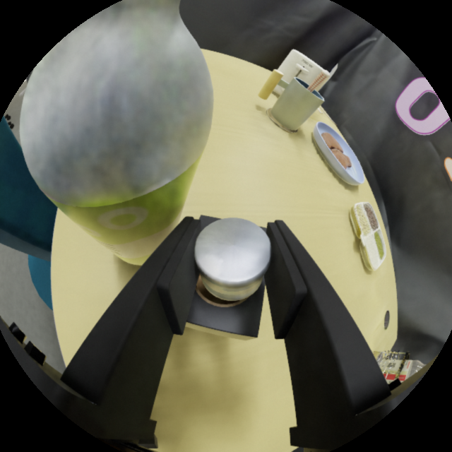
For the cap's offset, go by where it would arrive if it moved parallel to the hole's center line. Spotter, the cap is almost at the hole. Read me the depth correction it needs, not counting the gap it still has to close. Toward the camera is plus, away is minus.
-4.0 mm
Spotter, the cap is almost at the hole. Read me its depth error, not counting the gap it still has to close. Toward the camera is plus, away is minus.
+4.0 mm
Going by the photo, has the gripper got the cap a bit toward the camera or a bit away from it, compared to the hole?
A bit toward the camera, 4.0 mm.
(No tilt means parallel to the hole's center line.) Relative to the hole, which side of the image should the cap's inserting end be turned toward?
Left
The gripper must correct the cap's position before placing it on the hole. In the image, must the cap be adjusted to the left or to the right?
To the left
